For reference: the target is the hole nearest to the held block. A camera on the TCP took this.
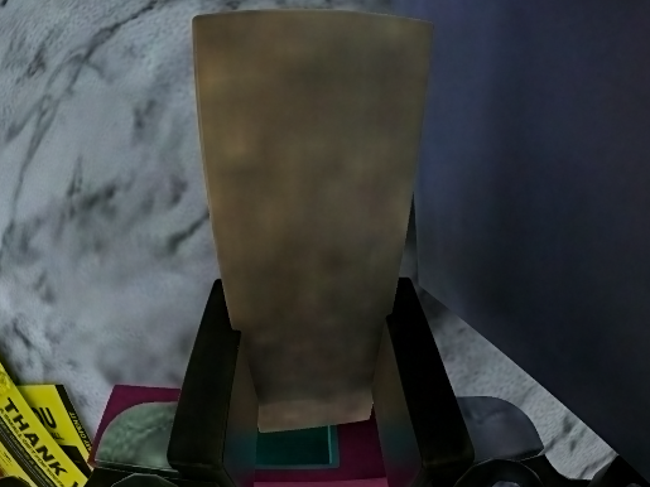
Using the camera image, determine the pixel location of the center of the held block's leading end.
(311, 401)

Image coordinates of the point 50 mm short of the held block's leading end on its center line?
(307, 201)

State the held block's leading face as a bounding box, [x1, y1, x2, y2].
[257, 371, 369, 433]

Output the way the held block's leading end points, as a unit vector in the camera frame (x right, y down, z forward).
[-0.04, 0.78, 0.63]

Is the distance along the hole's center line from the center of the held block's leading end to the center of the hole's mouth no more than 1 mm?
no

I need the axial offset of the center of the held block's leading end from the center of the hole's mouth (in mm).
9.3 mm

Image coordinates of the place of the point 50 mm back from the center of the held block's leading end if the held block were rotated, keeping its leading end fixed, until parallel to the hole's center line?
(300, 200)

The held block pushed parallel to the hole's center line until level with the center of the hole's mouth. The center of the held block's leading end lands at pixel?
(312, 420)

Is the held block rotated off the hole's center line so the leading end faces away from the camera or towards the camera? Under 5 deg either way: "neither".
neither

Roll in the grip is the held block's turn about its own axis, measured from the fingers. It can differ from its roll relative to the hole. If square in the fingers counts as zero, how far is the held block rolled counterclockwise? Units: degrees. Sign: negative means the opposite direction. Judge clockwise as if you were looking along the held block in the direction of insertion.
6

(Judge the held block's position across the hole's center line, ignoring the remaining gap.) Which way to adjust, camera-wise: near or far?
Near.

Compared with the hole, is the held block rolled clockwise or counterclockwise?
counterclockwise

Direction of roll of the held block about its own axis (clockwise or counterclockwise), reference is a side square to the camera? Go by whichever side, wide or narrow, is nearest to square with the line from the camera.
counterclockwise

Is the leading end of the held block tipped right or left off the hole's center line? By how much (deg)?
left, 1 deg

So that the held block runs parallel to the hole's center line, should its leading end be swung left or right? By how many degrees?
right, 1 deg

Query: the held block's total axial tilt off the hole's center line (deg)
1 deg
